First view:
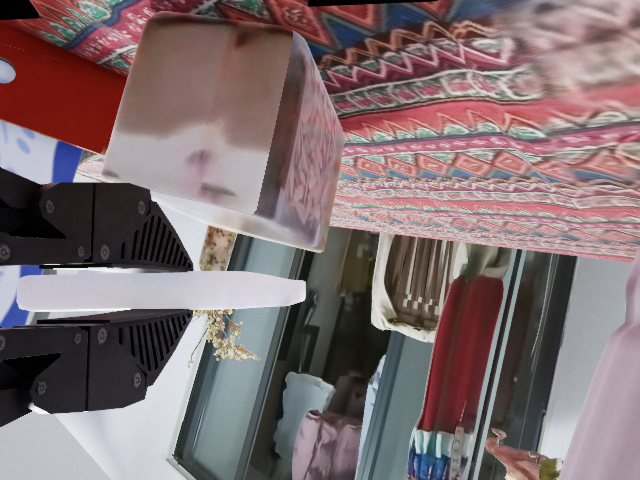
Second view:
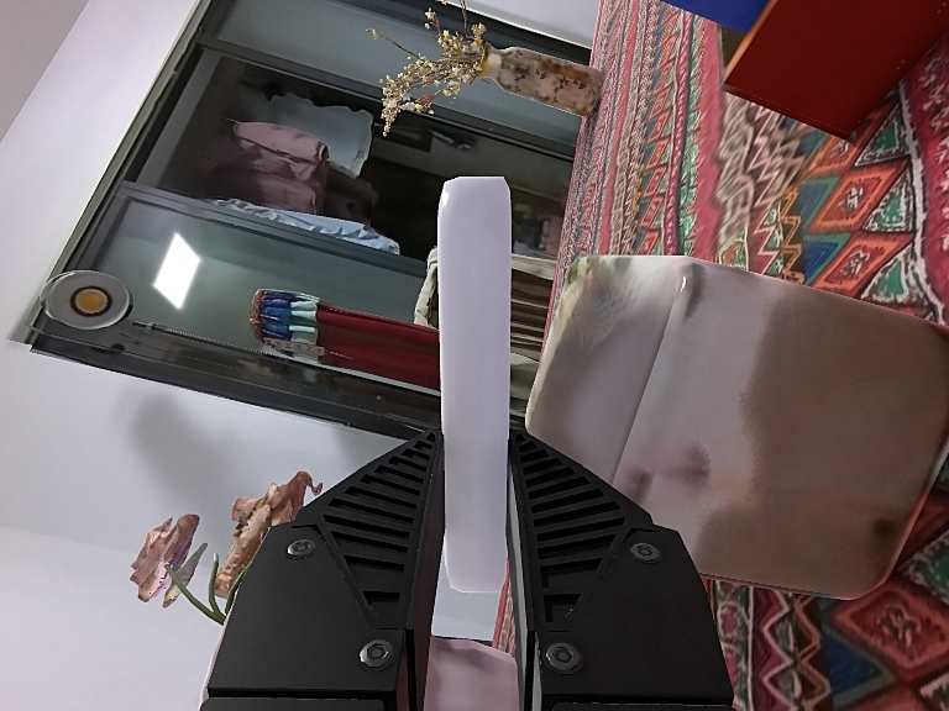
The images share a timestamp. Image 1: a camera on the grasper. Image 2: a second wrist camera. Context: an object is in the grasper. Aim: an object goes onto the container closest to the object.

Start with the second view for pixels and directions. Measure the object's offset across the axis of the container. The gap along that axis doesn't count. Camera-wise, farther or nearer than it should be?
Nearer
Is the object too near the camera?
Yes
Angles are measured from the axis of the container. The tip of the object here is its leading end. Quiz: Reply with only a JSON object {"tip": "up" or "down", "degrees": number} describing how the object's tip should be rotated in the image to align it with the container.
{"tip": "down", "degrees": 15.2}
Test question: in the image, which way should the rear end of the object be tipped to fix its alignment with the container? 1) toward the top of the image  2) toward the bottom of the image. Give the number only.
1
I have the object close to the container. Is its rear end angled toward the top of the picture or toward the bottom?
Bottom
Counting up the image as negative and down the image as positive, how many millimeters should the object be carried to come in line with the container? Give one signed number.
+11.4 mm
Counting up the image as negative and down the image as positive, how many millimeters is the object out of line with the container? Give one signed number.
-11.4 mm
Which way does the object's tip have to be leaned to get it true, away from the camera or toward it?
Away
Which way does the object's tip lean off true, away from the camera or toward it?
Toward
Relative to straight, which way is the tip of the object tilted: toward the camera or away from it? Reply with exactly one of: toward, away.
toward
